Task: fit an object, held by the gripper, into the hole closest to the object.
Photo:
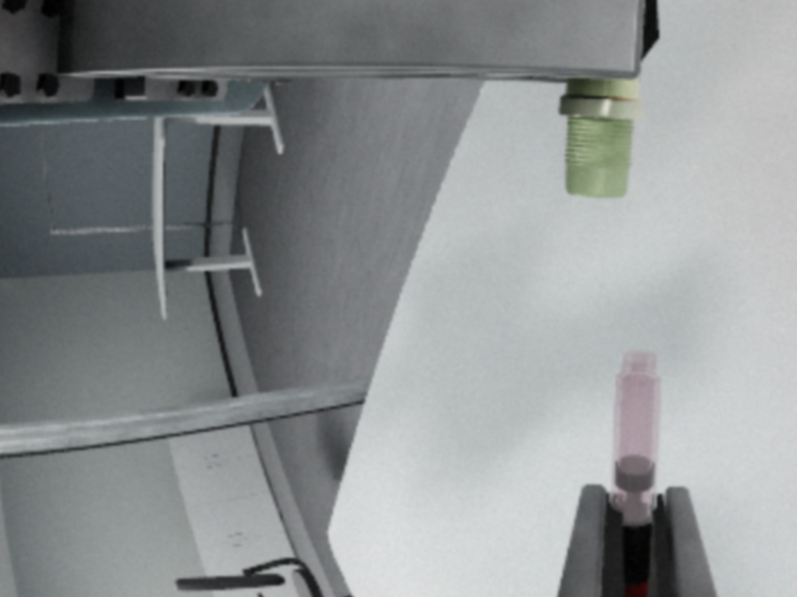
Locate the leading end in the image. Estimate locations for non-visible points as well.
[639, 356]

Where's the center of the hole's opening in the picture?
[596, 193]

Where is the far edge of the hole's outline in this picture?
[597, 190]

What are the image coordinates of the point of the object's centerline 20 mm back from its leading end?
[635, 466]

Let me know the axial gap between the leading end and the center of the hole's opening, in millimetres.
25.3

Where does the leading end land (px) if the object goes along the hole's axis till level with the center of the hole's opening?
[649, 191]

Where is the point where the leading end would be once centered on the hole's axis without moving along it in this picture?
[588, 368]

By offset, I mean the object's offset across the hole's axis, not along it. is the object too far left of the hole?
no

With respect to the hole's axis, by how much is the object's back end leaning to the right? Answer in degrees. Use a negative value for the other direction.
+1

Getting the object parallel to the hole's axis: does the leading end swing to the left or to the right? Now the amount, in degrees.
1 degree right

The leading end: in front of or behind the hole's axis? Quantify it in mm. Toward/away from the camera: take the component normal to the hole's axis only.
Hard to tell from this view: probably between 1.0 mm behind and 11.0 mm behind. I'd look again from closer, or from another side.
